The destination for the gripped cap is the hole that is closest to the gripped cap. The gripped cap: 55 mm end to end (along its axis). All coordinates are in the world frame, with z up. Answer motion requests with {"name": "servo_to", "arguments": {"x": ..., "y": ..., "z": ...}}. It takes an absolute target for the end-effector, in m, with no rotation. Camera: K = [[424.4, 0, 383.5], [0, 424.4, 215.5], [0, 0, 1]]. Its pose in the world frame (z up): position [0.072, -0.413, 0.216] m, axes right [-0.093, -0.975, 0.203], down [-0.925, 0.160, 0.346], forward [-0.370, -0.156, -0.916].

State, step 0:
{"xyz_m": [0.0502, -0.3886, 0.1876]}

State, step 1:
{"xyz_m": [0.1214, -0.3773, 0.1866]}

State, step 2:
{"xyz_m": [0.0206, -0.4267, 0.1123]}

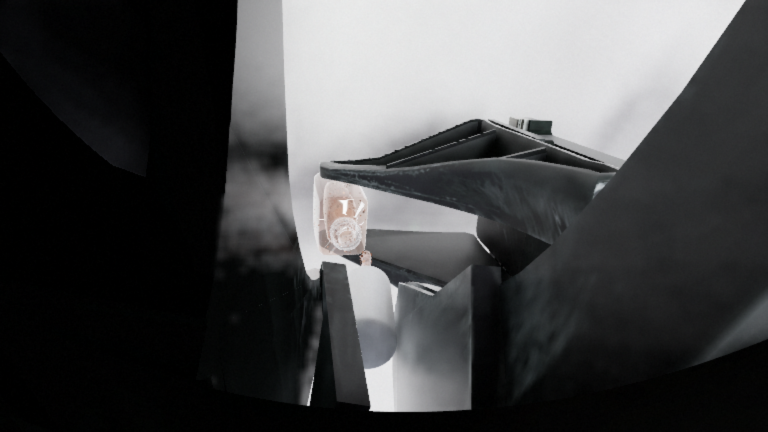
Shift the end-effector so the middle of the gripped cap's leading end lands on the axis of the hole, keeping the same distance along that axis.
{"name": "servo_to", "arguments": {"x": 0.0236, "y": -0.4216, "z": 0.1123}}

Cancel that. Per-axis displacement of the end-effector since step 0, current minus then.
[-0.0296, -0.0381, -0.0753]
